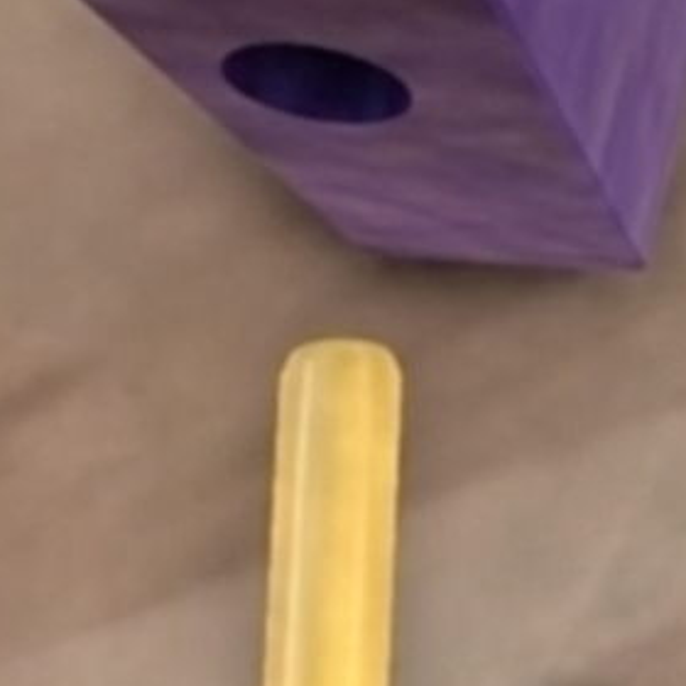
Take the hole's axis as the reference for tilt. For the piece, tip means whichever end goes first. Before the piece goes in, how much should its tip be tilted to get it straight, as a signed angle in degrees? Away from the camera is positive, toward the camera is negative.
-9°
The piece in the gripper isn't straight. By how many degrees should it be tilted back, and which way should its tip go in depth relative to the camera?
9°, tip toward the camera
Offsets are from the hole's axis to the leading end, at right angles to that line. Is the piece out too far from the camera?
Yes
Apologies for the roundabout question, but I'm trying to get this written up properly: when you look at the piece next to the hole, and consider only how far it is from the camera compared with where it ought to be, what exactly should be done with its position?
Move it closer to the camera
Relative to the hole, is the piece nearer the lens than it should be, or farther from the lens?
Farther
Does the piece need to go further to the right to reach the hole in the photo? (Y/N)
N
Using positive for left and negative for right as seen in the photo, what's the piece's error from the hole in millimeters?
-5.7 mm
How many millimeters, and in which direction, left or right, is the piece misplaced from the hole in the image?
5.7 mm, right
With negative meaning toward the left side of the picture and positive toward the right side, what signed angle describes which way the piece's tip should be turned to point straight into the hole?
+9°
